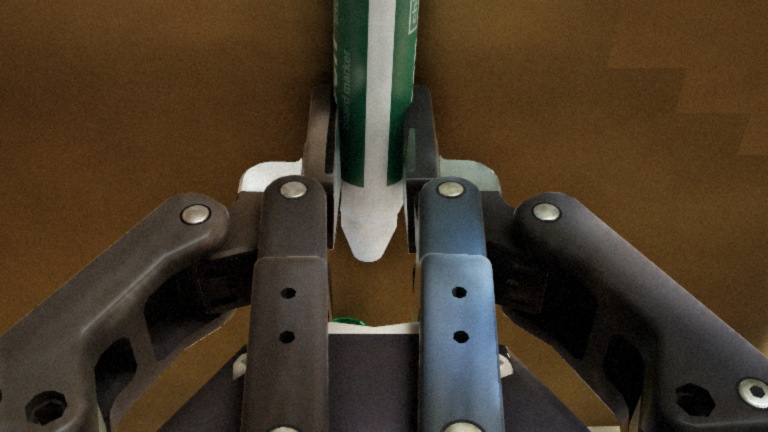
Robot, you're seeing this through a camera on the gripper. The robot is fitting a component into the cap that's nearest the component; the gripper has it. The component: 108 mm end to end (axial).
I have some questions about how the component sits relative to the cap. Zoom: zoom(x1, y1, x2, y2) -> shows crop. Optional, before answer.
zoom(190, 80, 540, 430)
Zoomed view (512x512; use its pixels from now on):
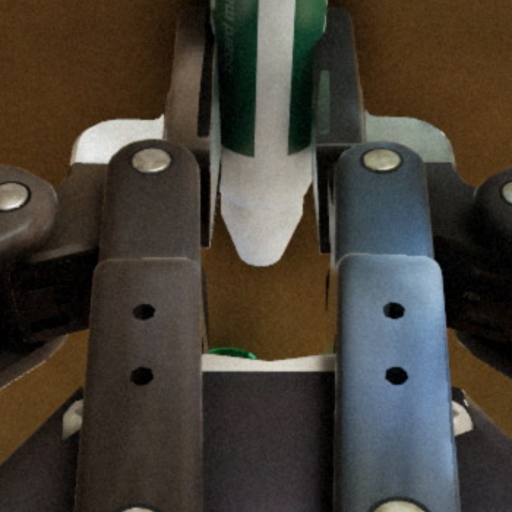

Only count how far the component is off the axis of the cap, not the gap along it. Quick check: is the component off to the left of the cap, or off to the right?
It's off to the right.

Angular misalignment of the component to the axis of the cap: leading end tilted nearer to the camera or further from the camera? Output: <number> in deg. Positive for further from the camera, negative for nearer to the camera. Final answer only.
1

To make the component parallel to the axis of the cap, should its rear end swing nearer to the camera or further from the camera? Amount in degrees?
1 degree further

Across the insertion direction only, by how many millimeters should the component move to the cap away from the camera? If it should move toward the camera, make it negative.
-2 mm

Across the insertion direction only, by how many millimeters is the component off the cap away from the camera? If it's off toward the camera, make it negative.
+2 mm

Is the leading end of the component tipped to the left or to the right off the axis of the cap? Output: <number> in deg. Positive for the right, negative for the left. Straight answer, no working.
-1
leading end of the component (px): (260, 251)
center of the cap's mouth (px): (225, 376)
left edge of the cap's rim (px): (188, 376)
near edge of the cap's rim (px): (225, 404)
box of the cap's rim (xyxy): [188, 349, 262, 404]
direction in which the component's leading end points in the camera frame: [-0.04, 0.77, 0.64]

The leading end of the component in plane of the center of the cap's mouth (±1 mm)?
no
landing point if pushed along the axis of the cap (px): (257, 368)
